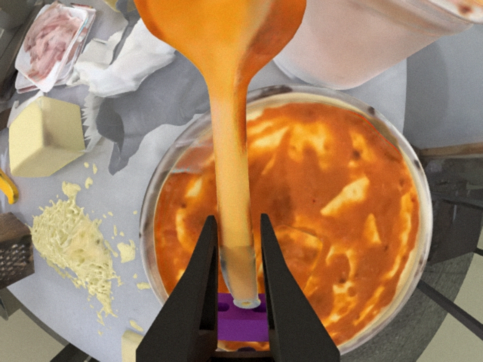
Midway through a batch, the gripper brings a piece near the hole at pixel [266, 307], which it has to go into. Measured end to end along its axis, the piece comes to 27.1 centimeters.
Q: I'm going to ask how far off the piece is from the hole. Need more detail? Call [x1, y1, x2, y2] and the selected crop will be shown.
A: [190, 230, 300, 340]
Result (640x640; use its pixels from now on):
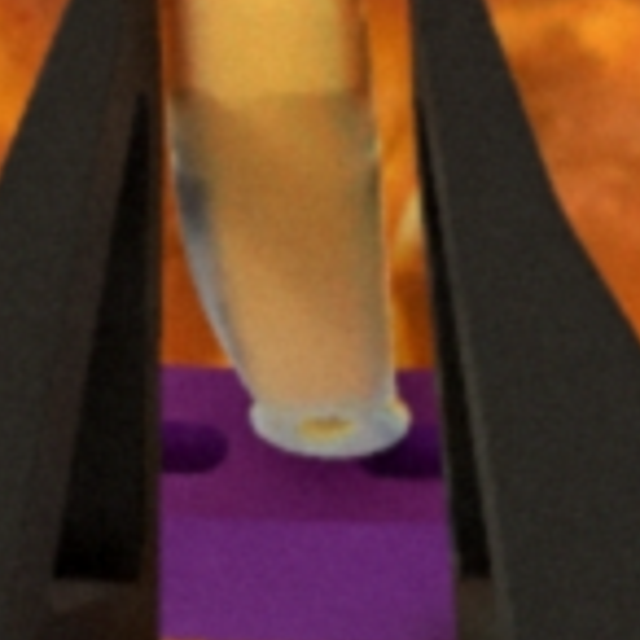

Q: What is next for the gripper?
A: Swing the piece's back end 9 deg further from the camera, pivoting on its leading end. Move the piece 15.9 mm to the right. Then guide it straight in.
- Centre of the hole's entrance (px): (444, 452)
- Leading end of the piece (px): (335, 448)
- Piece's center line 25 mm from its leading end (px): (322, 373)
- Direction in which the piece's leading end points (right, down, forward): [0.09, 0.84, 0.54]
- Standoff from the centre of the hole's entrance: 2.8 mm
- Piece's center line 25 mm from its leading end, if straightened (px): (323, 349)
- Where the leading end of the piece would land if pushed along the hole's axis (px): (336, 458)
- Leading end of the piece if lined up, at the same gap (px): (444, 442)
